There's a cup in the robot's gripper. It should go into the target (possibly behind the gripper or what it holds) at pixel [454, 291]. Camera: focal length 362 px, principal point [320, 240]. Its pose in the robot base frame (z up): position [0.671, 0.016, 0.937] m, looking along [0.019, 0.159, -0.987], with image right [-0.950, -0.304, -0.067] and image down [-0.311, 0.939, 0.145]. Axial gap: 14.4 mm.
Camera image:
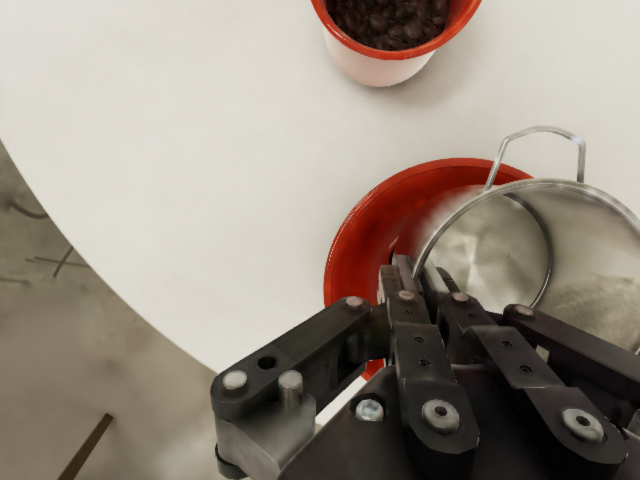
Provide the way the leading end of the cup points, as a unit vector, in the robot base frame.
[0.02, -0.01, -1.00]
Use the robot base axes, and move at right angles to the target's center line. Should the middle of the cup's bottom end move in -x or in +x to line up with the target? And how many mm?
-x, 3 mm
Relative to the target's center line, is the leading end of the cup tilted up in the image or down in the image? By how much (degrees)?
Up, 1°
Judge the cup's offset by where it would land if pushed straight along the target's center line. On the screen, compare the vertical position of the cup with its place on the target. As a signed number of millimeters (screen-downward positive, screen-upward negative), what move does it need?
+20 mm
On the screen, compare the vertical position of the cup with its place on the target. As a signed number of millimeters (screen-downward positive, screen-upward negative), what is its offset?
-20 mm
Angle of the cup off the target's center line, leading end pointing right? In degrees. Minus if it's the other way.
-1
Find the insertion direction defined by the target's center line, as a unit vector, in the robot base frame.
[0.00, 0.00, -1.00]
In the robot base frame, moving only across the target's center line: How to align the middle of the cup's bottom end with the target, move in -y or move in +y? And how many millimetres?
+y, 20 mm
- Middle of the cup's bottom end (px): [470, 264]
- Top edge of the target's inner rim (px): [461, 165]
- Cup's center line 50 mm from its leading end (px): [513, 291]
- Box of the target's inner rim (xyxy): [331, 166, 585, 405]
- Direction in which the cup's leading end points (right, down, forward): [0.05, -0.16, 0.99]
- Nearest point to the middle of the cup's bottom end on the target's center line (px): [462, 299]
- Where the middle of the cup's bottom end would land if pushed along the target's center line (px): [462, 259]
